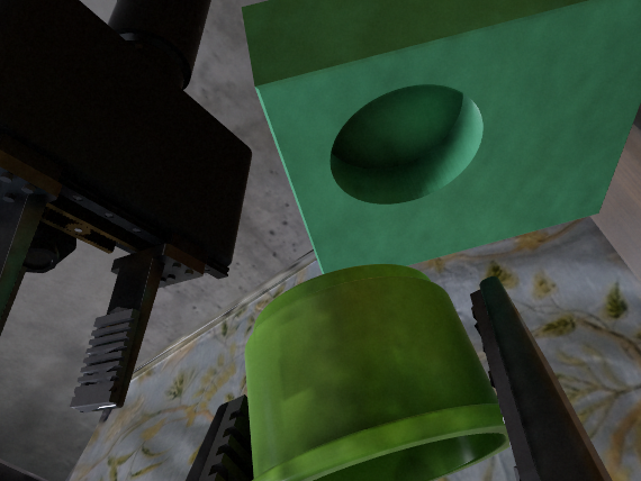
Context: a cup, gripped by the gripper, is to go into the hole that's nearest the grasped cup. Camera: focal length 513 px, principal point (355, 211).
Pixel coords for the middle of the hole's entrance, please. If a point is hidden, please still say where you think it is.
(407, 151)

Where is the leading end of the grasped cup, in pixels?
(345, 313)

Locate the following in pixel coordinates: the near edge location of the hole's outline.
(393, 90)

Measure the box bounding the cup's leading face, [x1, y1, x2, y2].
[252, 262, 432, 353]

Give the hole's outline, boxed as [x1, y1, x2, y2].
[330, 84, 483, 204]

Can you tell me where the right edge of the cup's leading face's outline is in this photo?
(432, 283)

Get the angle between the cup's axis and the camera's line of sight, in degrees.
65.5°

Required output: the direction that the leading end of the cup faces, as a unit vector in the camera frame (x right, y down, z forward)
[-0.25, -0.78, 0.57]

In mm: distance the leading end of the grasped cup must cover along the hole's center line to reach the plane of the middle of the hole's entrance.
54.7 mm

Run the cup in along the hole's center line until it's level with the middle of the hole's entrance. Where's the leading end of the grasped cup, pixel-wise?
(302, 138)

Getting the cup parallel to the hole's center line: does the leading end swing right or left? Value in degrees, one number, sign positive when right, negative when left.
0.7

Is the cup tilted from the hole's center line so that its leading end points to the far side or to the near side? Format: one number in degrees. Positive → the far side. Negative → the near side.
-4.0

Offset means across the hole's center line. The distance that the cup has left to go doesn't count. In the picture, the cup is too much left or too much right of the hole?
Too much left

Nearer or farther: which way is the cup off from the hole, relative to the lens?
Nearer

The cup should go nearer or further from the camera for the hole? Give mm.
Further, 18.2 mm.

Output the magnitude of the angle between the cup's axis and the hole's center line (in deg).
4.1°
